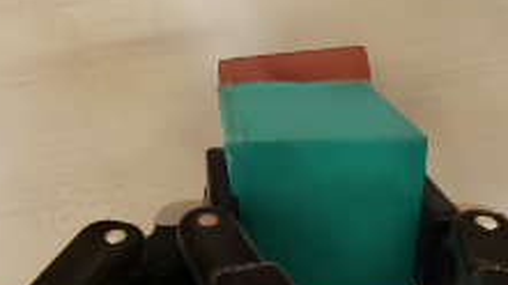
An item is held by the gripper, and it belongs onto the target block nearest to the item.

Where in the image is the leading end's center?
(291, 150)
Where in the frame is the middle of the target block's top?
(298, 126)
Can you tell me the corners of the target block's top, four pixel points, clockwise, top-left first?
(216, 58), (367, 43), (383, 196), (230, 206)
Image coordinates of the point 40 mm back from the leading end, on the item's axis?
(320, 215)
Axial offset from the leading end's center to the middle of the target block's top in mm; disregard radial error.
Hard to tell from nearly end-on: roughly 0 to 19 mm. A side view would settle it.
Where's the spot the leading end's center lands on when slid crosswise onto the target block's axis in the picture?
(301, 129)
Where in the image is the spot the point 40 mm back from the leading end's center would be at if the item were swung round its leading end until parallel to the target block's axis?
(302, 170)
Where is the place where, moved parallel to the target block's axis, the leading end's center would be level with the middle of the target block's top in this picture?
(288, 145)
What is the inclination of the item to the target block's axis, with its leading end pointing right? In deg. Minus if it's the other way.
-6
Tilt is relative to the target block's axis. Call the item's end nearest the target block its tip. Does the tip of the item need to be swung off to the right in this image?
Yes.
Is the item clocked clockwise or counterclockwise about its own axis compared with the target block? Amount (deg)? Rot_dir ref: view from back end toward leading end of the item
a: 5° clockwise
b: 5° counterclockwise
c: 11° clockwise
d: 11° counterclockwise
a
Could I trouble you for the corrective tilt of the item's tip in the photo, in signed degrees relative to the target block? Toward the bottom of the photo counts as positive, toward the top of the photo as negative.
+16°
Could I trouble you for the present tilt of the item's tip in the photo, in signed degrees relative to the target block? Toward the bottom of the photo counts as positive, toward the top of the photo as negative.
-16°
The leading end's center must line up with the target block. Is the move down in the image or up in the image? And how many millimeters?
Up, 6 mm
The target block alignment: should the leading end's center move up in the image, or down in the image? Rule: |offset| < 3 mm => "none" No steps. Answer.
Up
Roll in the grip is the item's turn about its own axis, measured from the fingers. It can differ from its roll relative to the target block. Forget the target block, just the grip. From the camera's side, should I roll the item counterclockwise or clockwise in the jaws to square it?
clockwise
